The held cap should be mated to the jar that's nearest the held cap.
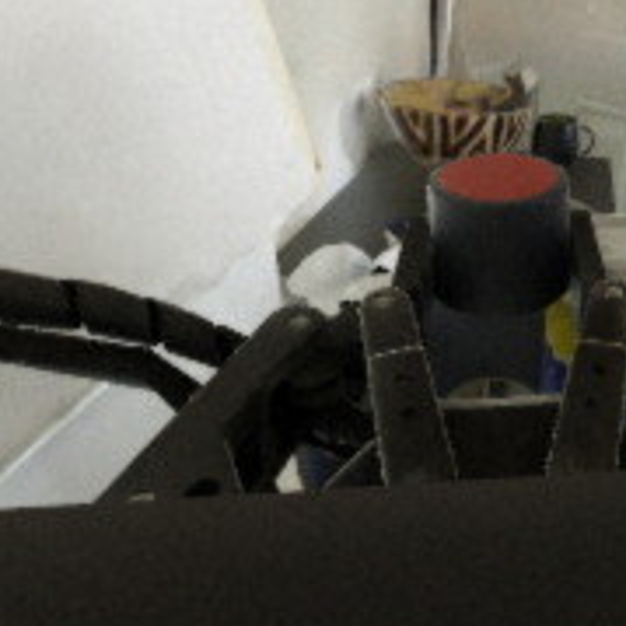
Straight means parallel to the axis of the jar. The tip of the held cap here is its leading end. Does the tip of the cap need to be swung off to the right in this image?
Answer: No.
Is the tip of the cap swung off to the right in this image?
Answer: Yes.
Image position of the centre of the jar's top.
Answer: (493, 409)
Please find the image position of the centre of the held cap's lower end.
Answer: (501, 276)
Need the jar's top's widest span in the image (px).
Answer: 101 px
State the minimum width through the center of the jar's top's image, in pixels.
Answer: 69 px
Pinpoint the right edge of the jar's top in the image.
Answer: (544, 410)
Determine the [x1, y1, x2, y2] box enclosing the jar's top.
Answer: [443, 377, 543, 446]
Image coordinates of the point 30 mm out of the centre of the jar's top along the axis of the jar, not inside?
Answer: (498, 331)
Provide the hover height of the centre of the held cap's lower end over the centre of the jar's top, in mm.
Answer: 48.5 mm
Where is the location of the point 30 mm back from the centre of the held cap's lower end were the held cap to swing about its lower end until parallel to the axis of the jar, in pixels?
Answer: (506, 185)
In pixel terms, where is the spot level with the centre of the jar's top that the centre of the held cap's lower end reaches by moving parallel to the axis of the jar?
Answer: (493, 405)
